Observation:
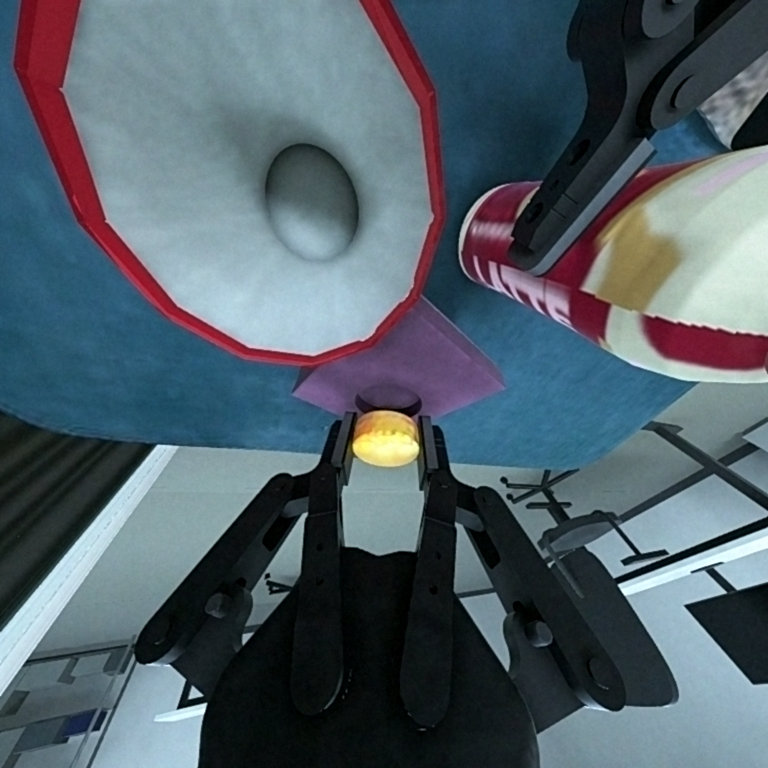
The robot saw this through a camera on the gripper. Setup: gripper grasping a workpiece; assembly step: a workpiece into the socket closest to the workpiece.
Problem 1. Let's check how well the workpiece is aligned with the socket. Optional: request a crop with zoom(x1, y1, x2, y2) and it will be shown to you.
zoom(320, 350, 450, 480)
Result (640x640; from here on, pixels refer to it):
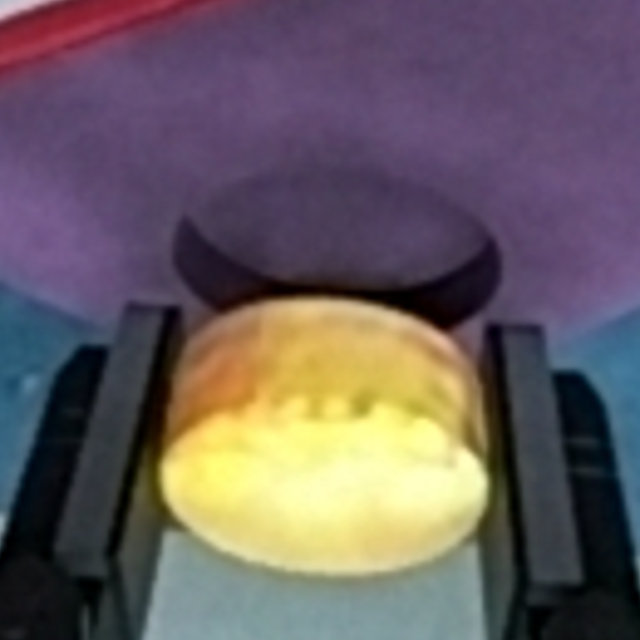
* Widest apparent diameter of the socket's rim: 333 px
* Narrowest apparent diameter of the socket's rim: 180 px
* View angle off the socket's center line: 58°
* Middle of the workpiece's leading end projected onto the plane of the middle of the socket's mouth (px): (333, 281)
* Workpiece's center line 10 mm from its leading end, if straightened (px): (320, 461)
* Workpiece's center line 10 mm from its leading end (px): (321, 454)
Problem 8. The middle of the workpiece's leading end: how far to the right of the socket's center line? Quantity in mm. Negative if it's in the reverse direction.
0
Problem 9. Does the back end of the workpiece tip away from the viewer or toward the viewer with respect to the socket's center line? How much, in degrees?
10° toward
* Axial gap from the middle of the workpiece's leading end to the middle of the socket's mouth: 16 mm
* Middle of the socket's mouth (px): (335, 268)
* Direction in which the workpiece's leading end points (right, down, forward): [0.06, -0.67, 0.74]
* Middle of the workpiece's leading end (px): (325, 387)
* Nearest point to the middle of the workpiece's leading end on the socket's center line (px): (328, 375)
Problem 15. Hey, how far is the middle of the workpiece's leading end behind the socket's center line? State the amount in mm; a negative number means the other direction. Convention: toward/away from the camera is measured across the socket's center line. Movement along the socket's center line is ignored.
3
